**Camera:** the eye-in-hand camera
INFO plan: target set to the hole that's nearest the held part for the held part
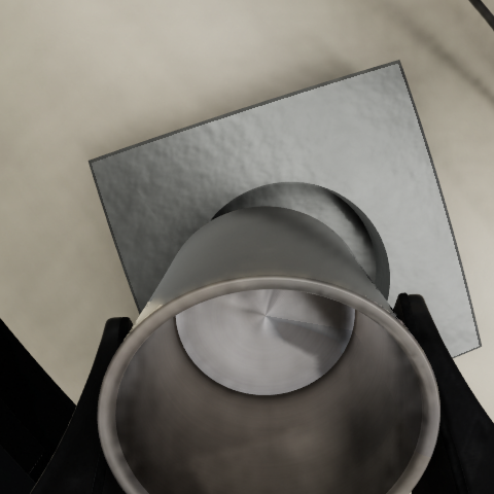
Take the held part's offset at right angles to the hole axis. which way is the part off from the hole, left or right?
left
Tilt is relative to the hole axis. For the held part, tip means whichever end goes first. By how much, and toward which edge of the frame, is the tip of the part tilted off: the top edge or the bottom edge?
5° toward the top edge
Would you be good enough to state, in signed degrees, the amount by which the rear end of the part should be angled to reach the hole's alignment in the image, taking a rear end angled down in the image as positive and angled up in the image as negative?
-5°
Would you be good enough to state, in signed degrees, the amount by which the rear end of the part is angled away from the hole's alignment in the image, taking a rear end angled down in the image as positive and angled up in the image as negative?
+5°
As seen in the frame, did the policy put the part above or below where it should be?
Below
